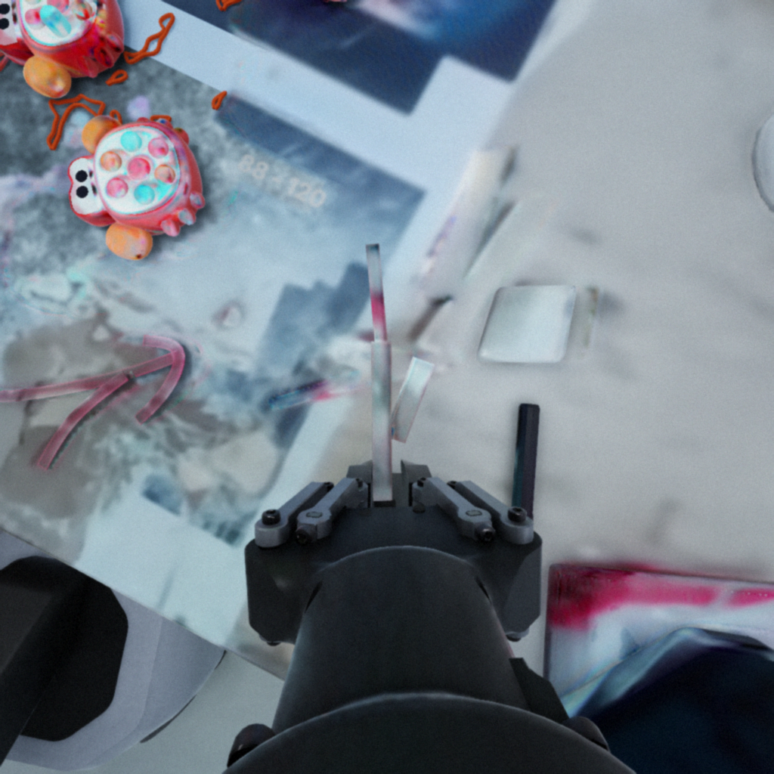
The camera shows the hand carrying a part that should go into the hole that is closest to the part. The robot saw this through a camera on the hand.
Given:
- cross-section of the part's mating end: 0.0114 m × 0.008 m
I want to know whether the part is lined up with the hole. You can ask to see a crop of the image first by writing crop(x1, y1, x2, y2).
crop(320, 420, 430, 530)
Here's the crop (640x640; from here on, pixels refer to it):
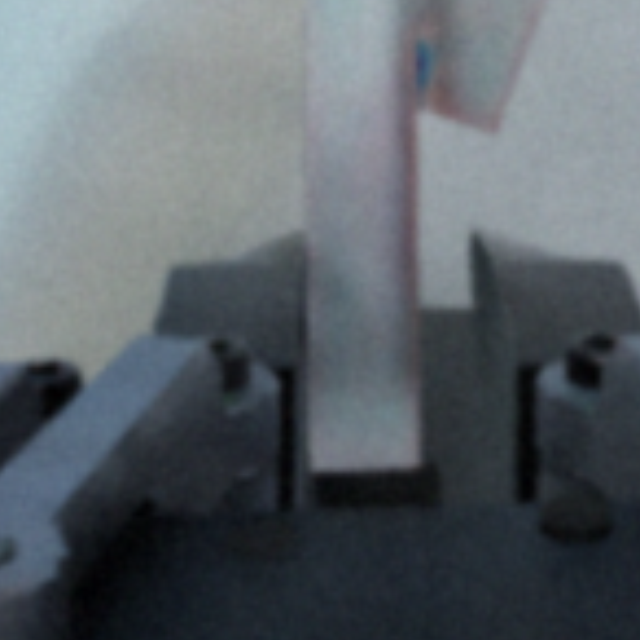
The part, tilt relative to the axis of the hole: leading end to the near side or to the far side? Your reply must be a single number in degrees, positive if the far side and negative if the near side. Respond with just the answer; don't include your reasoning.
-10
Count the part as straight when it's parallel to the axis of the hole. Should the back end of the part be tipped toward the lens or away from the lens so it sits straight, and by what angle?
Toward the lens, 10°
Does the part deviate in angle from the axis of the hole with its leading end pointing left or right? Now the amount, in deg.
right, 4 degrees
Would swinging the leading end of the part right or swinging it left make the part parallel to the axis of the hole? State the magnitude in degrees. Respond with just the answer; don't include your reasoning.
left, 4 degrees
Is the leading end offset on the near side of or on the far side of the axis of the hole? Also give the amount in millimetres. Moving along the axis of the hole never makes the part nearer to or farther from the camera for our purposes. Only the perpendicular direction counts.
near side, 0.5 mm
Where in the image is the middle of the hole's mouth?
[378, 494]
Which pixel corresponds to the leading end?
[362, 452]
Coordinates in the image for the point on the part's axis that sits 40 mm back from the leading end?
[352, 74]
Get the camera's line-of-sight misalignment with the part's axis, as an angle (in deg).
63 degrees
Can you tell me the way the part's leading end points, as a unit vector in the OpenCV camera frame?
[0.02, 0.98, 0.18]
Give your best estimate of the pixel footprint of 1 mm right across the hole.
9.6
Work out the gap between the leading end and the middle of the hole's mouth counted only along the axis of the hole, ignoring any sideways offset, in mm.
5.5 mm
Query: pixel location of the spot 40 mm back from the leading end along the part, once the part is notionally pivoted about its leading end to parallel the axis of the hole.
[381, 105]
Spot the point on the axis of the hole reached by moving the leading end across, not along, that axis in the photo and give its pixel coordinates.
[380, 450]
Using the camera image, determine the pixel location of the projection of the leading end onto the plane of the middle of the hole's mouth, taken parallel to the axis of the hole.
[360, 496]
